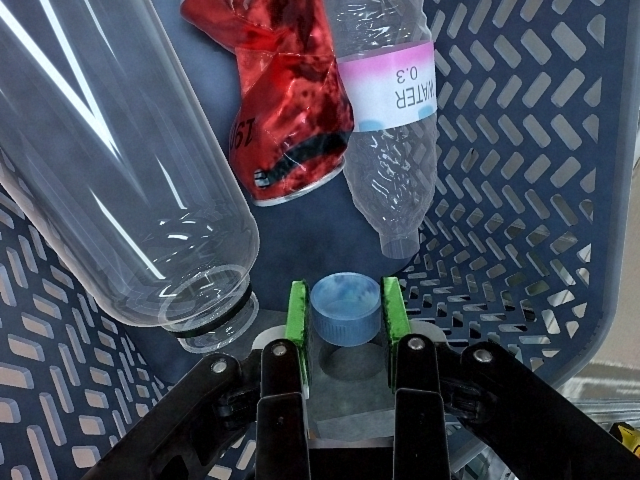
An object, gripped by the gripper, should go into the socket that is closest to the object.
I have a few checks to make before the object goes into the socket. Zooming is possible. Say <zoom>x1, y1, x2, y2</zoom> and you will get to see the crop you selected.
<zoom>280, 260, 450, 430</zoom>
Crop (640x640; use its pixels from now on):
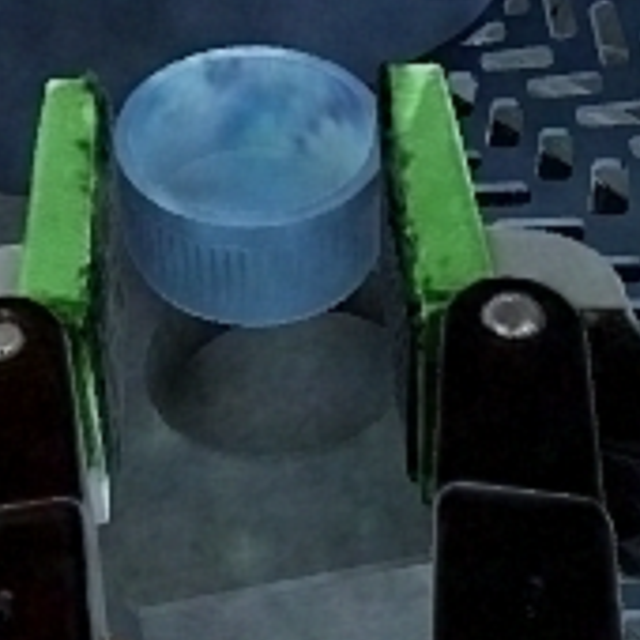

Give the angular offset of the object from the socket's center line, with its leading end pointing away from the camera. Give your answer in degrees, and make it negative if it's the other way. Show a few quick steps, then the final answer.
If it were straight, the object would be seen about 52° from end-on
It's seen about 45° from end-on
Its rear end leans 52 - 45 = 7° nearer to the camera, so its leading end points further from the camera
=> 7

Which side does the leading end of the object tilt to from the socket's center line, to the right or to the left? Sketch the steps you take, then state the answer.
Leading end at (254, 235)
10 mm back along its center line: (251, 171)
If it were straight, that would be at (238, 166)
The difference has a component of 11.7 px to the right
At about 8.77 px/mm, that's 11.7 / 8.77 = 1.3 mm
Its rear end leans asin(1.3 / 10) = 7° that way, so its leading end points to the left
=> Left

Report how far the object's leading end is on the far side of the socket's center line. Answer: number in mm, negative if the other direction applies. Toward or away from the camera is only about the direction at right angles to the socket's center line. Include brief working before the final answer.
Leading end at (254, 235), socket at (281, 347)
Gap along the axis ≈ 19.8 mm
Pushed straight in, it lands at (282, 361)
Its miss has a component of 14.0 px nearer to the camera
Scale that way ≈ 5.72 px/mm
Offset = 14.0 / 5.72 = 2.4 mm
=> -2.4
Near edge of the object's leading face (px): (273, 332)
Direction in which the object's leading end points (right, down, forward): [0.07, 0.84, 0.54]
